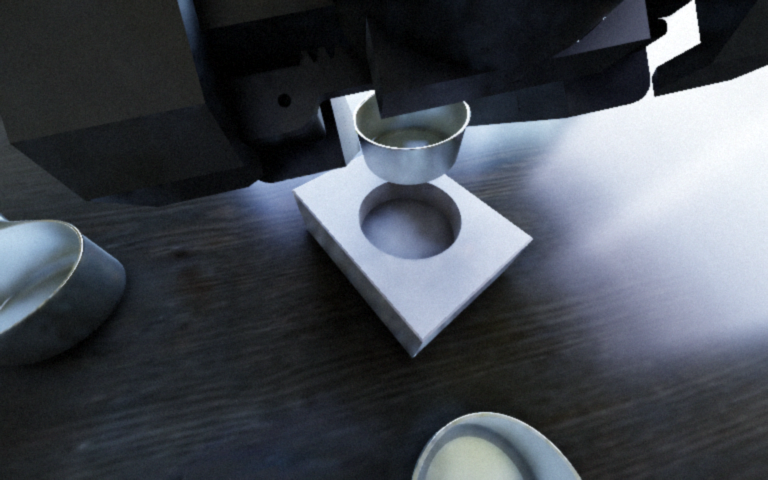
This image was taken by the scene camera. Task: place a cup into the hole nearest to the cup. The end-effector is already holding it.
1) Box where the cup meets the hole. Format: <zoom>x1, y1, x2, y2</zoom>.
<zoom>310, 50, 570, 310</zoom>
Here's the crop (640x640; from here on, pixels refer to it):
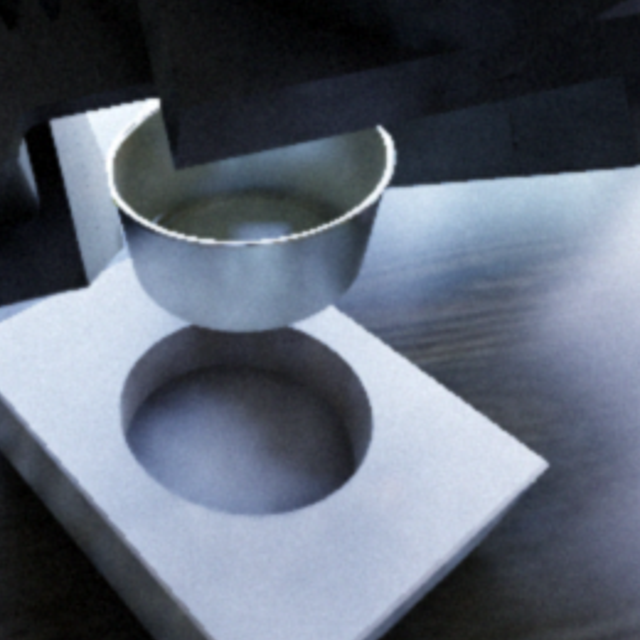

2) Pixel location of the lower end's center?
[246, 255]

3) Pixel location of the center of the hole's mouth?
[245, 405]

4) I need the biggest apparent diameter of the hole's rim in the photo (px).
255 px

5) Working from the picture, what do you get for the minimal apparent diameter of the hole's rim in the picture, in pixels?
196 px

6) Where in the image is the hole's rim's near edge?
[232, 514]

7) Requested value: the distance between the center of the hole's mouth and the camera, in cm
14.5 cm

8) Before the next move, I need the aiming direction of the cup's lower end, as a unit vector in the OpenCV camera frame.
[0.09, 0.55, 0.83]

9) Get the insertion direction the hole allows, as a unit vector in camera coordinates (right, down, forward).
[-0.02, 0.56, 0.83]

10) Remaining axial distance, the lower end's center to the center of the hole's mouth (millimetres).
14.0 mm

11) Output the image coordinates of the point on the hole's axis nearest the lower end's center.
[252, 363]

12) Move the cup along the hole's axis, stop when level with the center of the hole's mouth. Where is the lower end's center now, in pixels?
[240, 300]

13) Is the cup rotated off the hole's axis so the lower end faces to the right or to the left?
Right

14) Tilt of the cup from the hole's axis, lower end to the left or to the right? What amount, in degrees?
Right, 6°

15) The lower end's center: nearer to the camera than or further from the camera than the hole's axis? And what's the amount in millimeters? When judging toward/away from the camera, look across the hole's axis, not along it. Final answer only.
Further, 35.0 mm

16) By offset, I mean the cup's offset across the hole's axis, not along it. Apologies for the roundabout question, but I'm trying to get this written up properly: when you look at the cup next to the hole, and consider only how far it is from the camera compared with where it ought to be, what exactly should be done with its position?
Move it closer to the camera
